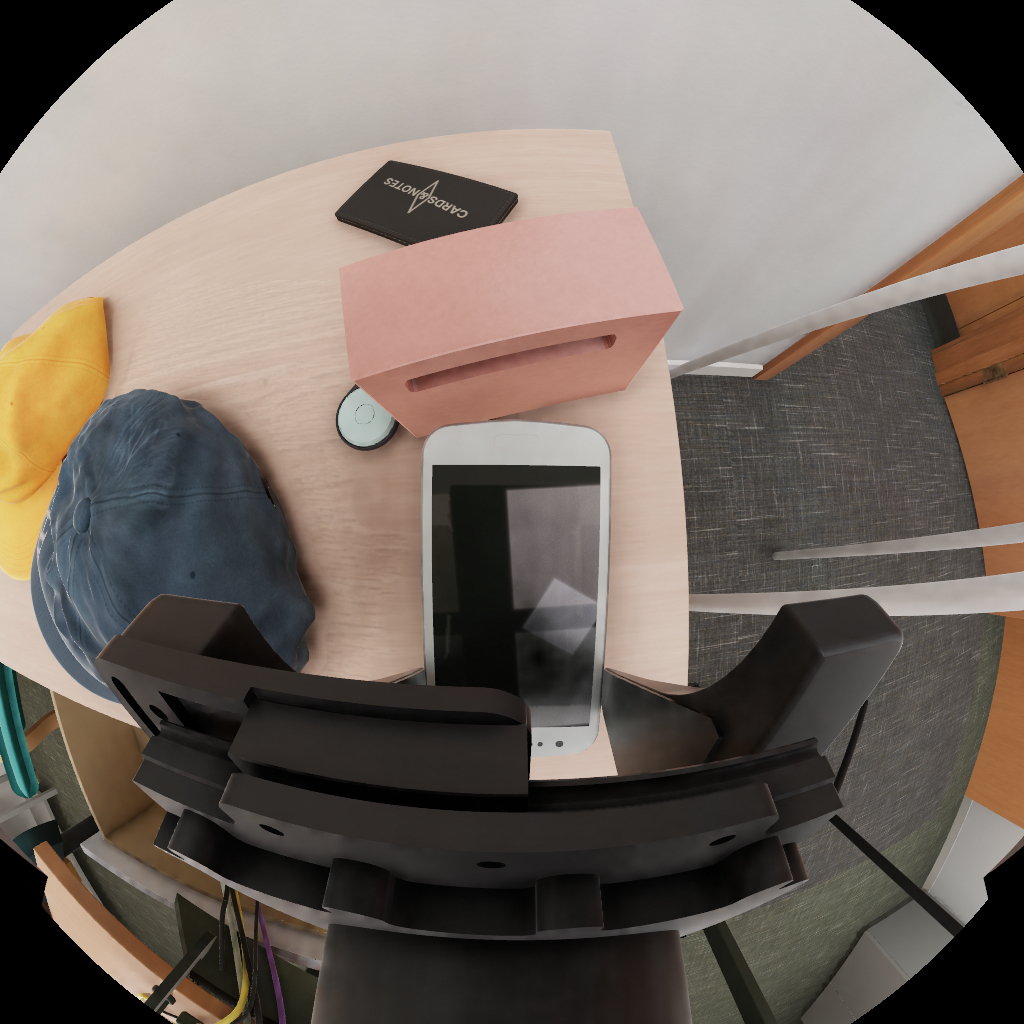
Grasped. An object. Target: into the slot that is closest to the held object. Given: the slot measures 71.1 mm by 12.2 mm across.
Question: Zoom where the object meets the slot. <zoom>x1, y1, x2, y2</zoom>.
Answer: <zoom>200, 240, 800, 840</zoom>
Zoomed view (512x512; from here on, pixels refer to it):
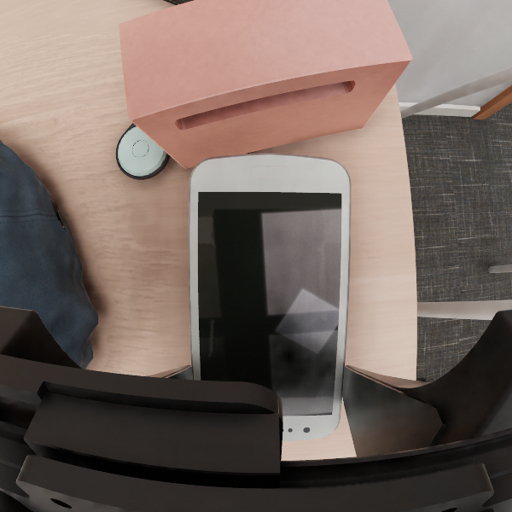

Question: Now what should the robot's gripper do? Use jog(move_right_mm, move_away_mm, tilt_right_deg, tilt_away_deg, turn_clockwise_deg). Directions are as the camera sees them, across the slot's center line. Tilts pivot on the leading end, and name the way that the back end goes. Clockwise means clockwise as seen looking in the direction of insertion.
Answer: jog(3.3, -17.0, 14, -3, 0)

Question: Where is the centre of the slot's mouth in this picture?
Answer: (266, 103)

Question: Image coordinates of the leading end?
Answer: (270, 153)

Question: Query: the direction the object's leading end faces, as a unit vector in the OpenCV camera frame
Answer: [0.01, -1.00, -0.03]

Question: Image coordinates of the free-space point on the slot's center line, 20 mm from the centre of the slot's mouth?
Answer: (278, 151)

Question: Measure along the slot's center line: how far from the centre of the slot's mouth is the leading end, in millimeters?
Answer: 15.3 mm

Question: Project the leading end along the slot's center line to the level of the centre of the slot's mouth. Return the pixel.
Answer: (262, 119)

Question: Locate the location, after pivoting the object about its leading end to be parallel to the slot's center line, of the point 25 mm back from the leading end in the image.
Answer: (284, 211)
